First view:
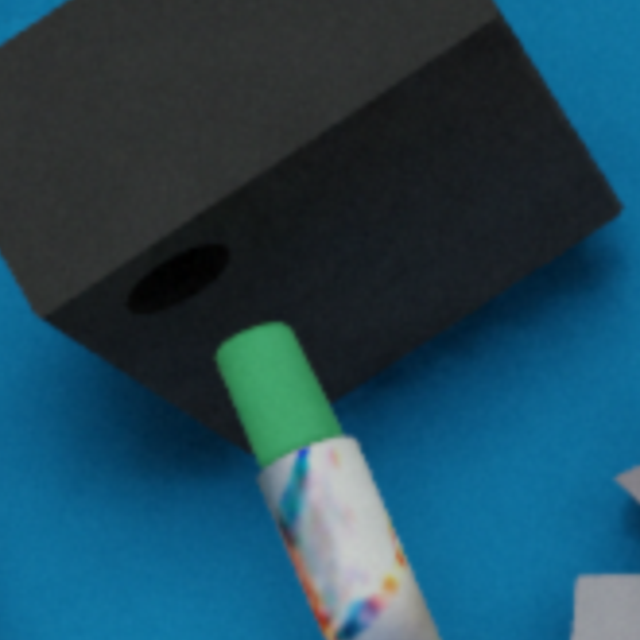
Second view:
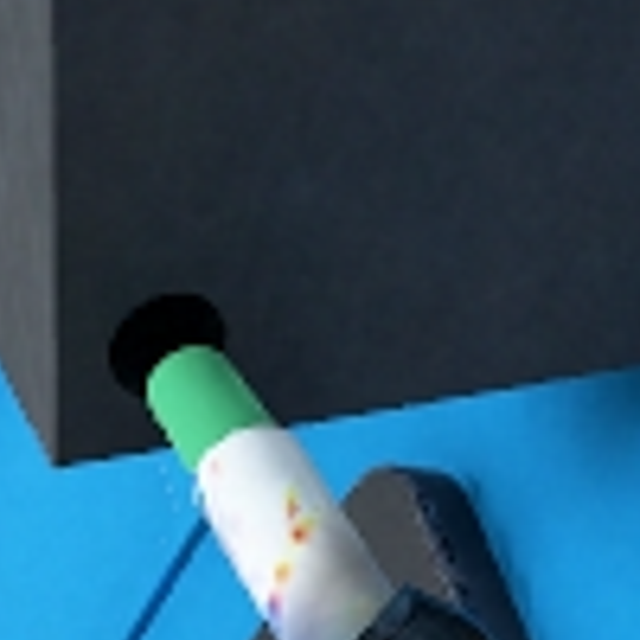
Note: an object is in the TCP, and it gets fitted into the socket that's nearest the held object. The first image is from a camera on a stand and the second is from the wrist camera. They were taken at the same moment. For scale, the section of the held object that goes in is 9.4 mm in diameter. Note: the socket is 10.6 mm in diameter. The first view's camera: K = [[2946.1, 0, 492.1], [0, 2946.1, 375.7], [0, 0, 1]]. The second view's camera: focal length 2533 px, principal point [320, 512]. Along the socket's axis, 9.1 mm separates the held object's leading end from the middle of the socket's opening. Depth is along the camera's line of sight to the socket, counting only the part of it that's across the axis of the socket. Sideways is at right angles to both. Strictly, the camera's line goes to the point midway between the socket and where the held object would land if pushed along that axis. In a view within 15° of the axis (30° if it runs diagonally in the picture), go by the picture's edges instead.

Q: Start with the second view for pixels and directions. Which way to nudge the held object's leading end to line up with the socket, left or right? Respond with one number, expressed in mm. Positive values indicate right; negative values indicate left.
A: 0
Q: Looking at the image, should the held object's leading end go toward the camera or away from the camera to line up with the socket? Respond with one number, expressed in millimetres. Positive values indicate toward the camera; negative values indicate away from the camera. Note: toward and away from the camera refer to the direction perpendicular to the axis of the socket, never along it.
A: -4
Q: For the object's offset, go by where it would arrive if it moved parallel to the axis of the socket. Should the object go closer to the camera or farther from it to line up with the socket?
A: Farther
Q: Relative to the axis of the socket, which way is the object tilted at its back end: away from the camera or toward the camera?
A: Away
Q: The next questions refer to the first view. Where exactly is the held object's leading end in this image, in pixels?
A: [250, 337]
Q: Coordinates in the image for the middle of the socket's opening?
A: [178, 279]
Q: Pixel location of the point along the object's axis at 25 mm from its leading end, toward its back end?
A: [357, 594]
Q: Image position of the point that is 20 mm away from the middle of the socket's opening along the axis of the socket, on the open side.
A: [286, 461]
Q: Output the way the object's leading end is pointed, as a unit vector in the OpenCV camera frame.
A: [-0.39, -0.90, 0.21]
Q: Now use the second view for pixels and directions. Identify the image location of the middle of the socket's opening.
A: [168, 346]
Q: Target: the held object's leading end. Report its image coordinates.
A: [184, 375]
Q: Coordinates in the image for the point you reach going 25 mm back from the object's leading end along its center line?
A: [312, 585]
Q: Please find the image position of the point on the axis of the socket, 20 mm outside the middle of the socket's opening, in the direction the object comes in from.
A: [249, 477]
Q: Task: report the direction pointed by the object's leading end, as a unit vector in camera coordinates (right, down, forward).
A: [-0.42, -0.67, 0.61]
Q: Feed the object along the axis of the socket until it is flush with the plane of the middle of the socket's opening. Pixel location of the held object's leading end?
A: [149, 318]
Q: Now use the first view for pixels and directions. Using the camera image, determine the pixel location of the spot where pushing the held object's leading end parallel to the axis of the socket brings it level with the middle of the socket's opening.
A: [201, 255]
